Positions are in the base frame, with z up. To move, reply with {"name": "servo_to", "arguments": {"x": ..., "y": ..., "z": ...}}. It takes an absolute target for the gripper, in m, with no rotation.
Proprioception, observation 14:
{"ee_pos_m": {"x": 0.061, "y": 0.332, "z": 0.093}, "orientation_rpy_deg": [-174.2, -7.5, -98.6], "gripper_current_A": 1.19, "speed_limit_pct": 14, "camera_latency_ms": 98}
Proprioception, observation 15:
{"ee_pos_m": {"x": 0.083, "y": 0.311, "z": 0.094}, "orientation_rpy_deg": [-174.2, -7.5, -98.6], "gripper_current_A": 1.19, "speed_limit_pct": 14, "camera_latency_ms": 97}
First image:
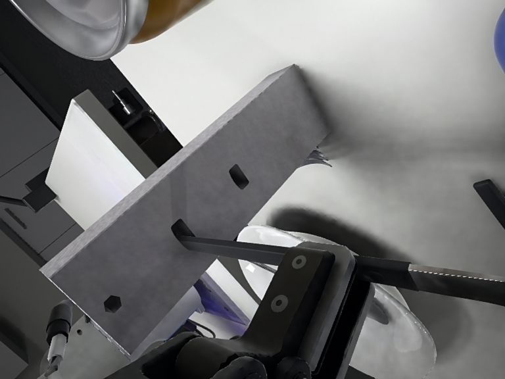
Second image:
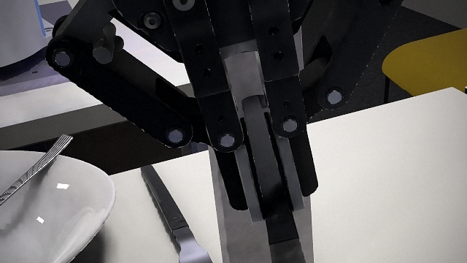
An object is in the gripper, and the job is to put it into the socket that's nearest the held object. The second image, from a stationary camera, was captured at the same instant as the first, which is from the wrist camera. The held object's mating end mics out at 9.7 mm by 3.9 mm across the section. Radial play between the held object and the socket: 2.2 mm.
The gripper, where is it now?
{"x": 0.083, "y": 0.311, "z": 0.094}

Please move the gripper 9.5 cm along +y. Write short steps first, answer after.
Now at {"x": 0.083, "y": 0.311, "z": 0.094}
Move by {"x": 0.000, "y": 0.095, "z": 0.000}
x: 0.083 + 0.000 = 0.083
y: 0.311 + 0.095 = 0.406
z: 0.094 + 0.000 = 0.094
Answer: {"name": "servo_to", "arguments": {"x": 0.083, "y": 0.406, "z": 0.094}}
